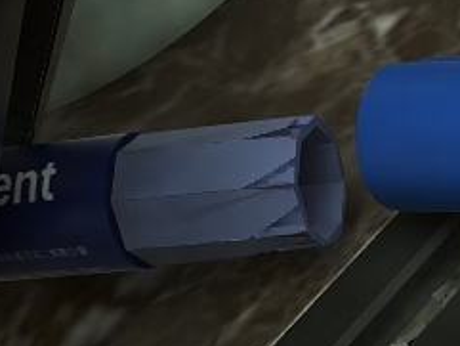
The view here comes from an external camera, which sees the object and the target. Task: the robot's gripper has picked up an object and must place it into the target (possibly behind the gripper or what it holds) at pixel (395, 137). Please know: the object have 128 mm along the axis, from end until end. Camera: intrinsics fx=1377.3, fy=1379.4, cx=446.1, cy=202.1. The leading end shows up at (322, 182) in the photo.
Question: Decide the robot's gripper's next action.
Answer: Swing the object's back end 6° up in the image and 12° away from the camera, pivoting on its leading end. Shift the object 0.006 m up in the image and 0.010 m away from the camera. Then slide it straight in.
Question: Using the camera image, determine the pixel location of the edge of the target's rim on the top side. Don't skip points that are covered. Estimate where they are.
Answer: (395, 68)
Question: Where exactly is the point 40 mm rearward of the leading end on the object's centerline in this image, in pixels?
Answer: (70, 207)
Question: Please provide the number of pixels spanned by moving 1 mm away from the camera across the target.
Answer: 3.8
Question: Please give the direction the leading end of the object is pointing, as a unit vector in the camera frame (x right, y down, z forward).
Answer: [0.95, -0.09, -0.31]
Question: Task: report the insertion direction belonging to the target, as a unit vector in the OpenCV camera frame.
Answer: [0.87, 0.02, -0.50]
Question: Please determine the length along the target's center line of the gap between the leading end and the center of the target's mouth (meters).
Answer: 0.006 m
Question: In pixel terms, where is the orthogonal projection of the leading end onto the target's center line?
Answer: (362, 137)
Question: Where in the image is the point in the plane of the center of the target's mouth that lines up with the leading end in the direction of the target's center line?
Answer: (355, 182)
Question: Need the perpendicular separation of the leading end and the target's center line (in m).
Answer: 0.012 m
